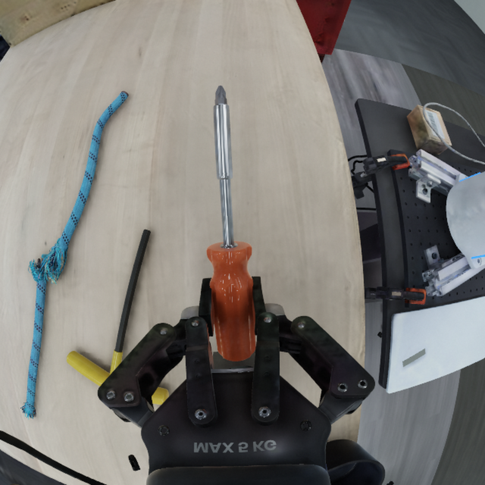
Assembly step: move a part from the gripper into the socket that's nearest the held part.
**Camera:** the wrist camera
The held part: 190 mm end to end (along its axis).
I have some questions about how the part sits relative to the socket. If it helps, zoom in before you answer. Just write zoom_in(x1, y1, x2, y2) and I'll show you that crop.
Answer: zoom_in(90, 210, 320, 440)
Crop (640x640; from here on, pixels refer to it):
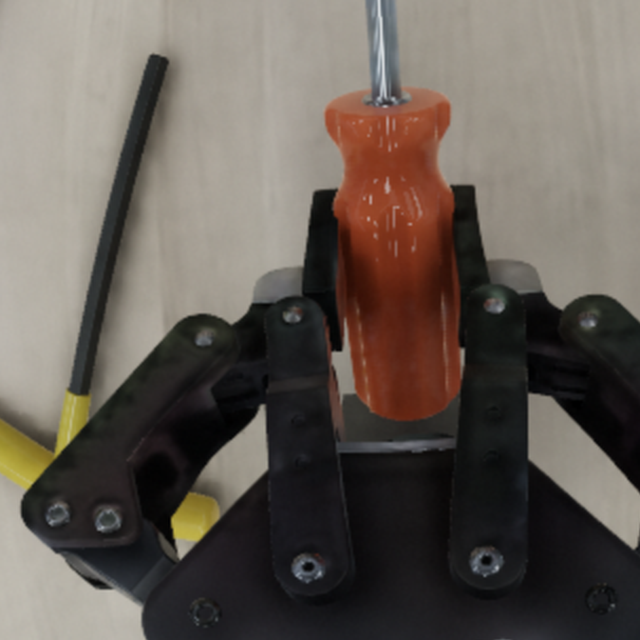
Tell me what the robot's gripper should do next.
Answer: Shift the part 0.1 cm right and 2.0 cm toward the camera. Then push it straight in.
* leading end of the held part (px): (408, 394)
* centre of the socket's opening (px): (422, 469)
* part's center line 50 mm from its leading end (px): (396, 237)
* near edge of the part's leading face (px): (412, 424)
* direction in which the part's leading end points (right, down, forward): [0.05, 0.97, 0.24]
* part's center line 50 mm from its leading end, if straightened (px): (392, 238)
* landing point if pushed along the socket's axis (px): (411, 422)
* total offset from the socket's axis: 2.0 cm
